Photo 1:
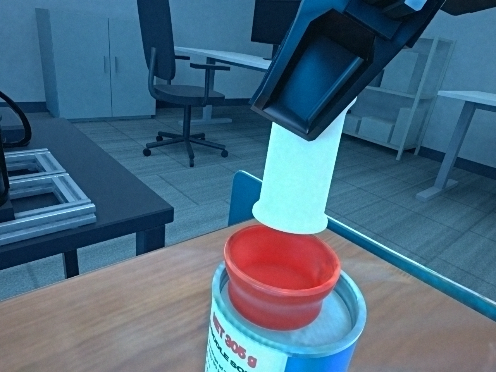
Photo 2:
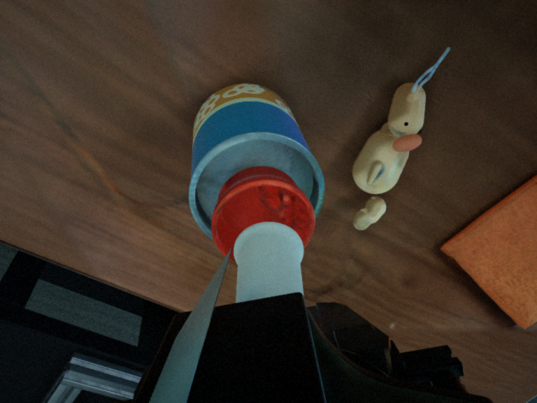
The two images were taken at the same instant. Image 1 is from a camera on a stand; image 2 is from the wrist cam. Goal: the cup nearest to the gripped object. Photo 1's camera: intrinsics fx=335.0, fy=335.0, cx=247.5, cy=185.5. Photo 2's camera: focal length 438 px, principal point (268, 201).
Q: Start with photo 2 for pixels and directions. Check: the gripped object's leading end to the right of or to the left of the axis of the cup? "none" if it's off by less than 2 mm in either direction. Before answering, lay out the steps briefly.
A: Leading end at (268, 249), cup at (264, 227)
Gap along the axis ≈ 16.3 mm
Pushed straight in, it lands at (264, 227)
Its miss has a component of 0.1 px to the left
Scale that way ≈ 2.22 px/mm
Offset = 0.1 / 2.22 = 0.0 mm
So: none
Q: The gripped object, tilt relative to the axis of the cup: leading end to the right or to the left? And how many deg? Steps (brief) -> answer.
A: Leading end at (268, 249)
20 mm back along its center line: (269, 282)
If it were straight, that would be at (275, 281)
The difference has a component of 5.7 px to the left
At about 2.62 px/mm, that's 5.7 / 2.62 = 2.2 mm
Its tail end leans asin(2.2 / 20) = 6° that way, so its leading end points to the right
So: 6° right
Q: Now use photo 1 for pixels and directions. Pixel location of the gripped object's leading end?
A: (289, 217)
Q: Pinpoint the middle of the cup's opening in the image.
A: (282, 252)
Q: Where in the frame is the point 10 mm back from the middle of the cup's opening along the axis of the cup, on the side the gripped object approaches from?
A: (286, 231)
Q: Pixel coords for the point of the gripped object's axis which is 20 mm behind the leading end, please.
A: (298, 168)
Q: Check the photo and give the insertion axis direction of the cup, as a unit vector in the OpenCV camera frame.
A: [-0.12, 0.91, 0.40]
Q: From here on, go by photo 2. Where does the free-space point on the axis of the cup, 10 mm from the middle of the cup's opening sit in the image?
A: (266, 240)
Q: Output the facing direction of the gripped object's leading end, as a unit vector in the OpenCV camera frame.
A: [-0.02, -0.53, 0.85]
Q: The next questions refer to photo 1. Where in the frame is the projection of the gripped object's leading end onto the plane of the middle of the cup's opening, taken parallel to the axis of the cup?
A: (282, 252)
